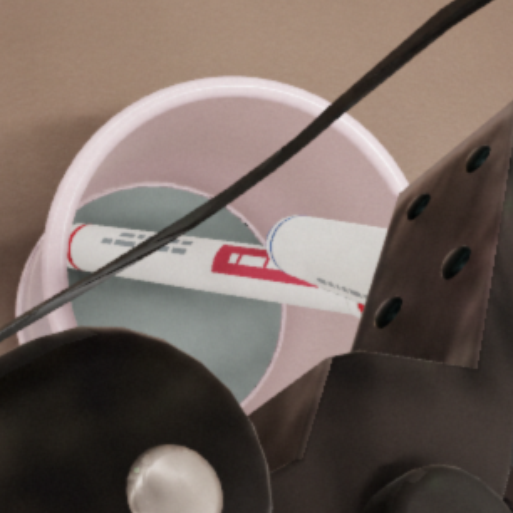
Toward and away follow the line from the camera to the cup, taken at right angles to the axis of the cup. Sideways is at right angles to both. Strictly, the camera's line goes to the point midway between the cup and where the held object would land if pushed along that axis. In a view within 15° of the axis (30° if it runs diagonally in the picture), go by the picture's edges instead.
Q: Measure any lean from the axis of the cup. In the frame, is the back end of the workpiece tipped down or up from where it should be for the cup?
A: down
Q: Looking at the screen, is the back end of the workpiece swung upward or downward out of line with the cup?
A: downward
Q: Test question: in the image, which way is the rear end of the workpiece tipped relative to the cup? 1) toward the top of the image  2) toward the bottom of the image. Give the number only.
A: 2
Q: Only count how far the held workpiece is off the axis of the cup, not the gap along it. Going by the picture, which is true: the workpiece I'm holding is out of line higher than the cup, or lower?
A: higher
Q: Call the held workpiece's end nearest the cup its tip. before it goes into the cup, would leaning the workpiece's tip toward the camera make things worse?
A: no
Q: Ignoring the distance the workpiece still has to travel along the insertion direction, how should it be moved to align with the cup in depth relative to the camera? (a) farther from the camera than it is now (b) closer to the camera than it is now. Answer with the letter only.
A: b
